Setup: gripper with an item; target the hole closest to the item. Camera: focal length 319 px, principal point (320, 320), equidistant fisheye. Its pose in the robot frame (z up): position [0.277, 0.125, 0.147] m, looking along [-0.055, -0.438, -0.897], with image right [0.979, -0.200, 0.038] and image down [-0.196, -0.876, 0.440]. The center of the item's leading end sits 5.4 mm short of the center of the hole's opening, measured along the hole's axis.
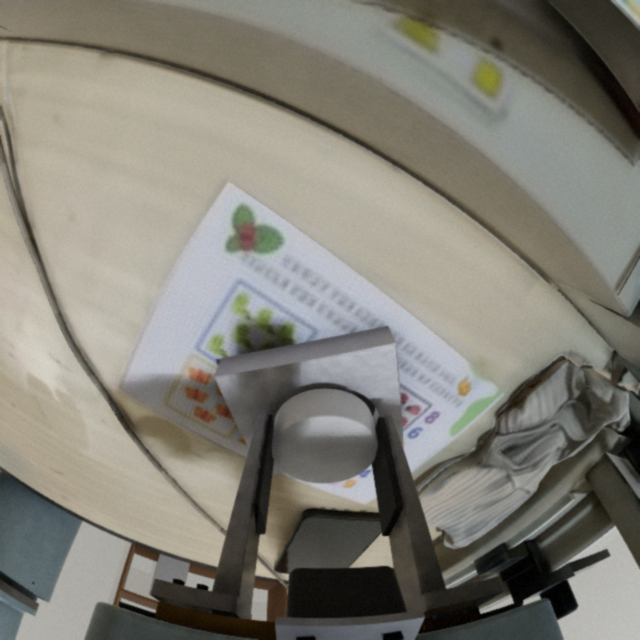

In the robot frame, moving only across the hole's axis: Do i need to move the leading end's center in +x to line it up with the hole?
yes

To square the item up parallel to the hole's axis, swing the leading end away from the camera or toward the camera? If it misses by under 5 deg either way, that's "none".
none

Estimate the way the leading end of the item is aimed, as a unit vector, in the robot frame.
[0.01, -0.01, -1.00]

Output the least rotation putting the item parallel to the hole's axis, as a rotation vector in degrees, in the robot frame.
[0, 1, 0]

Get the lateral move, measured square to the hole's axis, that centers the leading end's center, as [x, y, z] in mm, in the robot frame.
[2.8, -5.5, 0.0]

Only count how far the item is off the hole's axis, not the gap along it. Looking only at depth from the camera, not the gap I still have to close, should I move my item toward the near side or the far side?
Toward the far side.

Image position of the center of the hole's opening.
(330, 425)

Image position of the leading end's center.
(323, 426)

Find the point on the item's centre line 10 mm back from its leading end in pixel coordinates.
(324, 440)

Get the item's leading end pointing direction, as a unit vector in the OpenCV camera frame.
[-0.02, -0.44, 0.90]

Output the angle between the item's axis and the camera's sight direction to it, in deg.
45 deg

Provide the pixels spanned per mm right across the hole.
1.8

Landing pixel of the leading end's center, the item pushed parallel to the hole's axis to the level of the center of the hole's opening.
(323, 419)

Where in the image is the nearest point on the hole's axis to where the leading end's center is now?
(330, 432)
